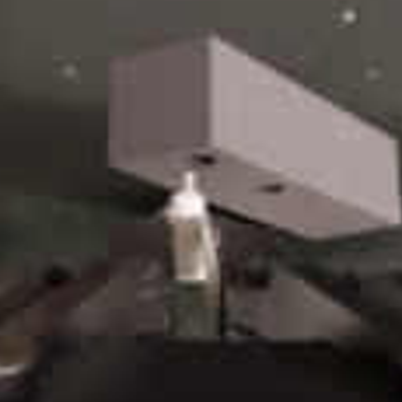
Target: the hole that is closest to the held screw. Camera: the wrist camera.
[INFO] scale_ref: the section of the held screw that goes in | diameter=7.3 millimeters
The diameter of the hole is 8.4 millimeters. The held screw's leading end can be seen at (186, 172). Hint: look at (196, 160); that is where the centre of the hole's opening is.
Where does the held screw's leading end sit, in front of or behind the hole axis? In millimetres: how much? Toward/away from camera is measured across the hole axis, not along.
Hard to tell from this view: somewhere between 6 mm in front and 5 mm behind. A closer look or another angle would help.
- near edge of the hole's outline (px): (196, 154)
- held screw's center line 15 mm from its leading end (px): (185, 240)
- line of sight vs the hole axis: 73°
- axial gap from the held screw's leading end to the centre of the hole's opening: 3 mm
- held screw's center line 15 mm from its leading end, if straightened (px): (185, 239)
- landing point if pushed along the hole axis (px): (186, 160)
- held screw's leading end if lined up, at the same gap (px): (196, 172)
